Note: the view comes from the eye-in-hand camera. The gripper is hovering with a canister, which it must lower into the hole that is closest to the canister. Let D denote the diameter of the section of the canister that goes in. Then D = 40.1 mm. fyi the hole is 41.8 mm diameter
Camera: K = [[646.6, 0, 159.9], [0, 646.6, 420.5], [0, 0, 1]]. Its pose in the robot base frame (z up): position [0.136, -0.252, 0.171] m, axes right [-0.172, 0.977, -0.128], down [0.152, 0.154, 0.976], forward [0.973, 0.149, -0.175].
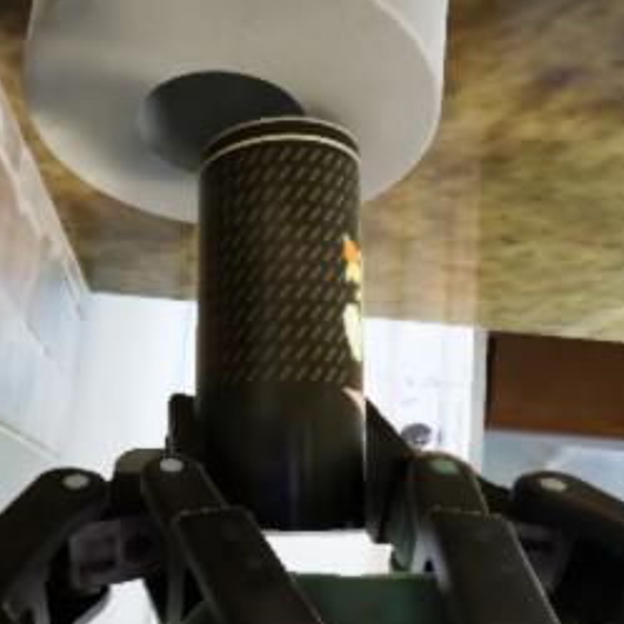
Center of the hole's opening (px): (222, 131)
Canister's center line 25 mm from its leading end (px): (278, 257)
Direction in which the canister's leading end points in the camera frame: [0.01, -0.99, 0.11]
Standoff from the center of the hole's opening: 2.9 mm
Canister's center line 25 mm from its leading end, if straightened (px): (267, 253)
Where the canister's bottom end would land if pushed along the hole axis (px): (278, 150)

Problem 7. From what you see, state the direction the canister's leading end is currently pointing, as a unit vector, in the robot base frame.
[-0.04, -0.13, -0.99]

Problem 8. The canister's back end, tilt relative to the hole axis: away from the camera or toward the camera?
Away

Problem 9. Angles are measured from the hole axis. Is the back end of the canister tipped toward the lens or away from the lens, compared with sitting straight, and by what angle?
Away from the lens, 4°

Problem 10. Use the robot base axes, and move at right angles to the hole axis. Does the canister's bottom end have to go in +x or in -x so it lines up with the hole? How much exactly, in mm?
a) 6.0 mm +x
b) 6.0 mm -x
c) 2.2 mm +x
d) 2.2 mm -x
d

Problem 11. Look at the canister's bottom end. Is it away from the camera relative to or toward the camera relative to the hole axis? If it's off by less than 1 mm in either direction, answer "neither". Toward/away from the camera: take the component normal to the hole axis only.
Away

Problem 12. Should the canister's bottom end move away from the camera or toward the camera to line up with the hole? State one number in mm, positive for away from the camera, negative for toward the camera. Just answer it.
-5.8

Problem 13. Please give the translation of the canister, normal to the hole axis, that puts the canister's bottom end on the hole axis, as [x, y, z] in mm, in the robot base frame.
[-2.2, -15.1, 0.0]

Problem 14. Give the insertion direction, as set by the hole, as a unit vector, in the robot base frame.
[0.00, 0.00, -1.00]

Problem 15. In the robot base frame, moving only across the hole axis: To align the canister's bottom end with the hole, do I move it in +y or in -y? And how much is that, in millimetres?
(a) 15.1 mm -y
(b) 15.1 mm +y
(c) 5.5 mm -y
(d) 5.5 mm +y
a

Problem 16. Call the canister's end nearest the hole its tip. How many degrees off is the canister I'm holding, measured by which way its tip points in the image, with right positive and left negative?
-7°

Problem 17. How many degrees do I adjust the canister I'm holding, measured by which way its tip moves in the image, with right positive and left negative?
7°
